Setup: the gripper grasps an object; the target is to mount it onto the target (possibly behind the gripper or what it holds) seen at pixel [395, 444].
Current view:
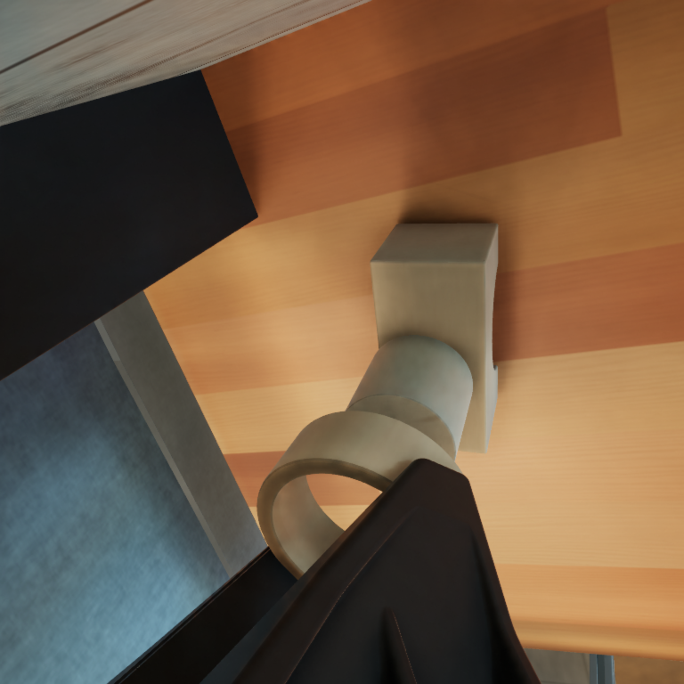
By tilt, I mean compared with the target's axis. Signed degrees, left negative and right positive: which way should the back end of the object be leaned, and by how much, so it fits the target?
+4.6°
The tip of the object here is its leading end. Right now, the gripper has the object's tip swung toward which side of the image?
Right
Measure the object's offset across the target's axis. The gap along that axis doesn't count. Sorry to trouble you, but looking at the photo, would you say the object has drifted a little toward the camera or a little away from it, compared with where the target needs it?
toward
